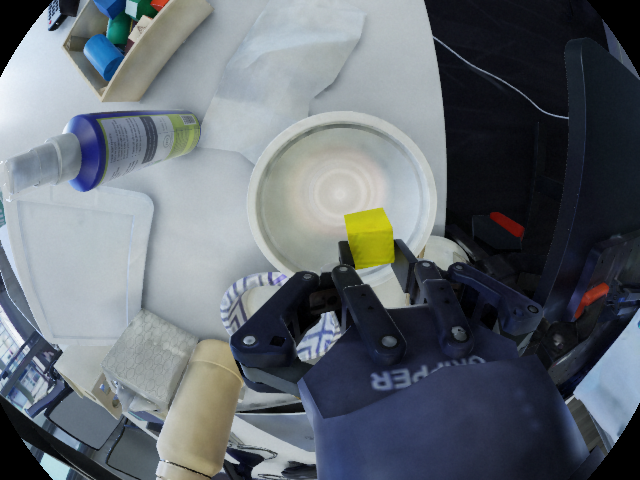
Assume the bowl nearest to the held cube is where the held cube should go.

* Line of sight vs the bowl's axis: 21°

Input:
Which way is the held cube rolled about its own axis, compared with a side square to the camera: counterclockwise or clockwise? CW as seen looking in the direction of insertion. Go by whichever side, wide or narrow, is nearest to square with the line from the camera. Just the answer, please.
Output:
Clockwise

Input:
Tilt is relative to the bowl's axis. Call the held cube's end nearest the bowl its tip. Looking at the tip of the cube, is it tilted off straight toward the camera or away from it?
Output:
Toward

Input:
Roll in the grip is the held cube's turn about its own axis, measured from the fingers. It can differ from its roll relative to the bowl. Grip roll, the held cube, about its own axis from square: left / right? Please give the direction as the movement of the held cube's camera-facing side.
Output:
Left
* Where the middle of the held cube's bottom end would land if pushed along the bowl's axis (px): (363, 221)
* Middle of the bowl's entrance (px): (344, 212)
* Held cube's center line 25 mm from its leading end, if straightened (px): (371, 242)

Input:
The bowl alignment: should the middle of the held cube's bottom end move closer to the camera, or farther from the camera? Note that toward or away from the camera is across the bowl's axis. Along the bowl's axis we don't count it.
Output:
Closer

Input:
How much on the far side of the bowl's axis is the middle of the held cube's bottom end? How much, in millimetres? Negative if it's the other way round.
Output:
11.9
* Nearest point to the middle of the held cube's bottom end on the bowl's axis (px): (346, 218)
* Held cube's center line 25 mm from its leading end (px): (371, 246)
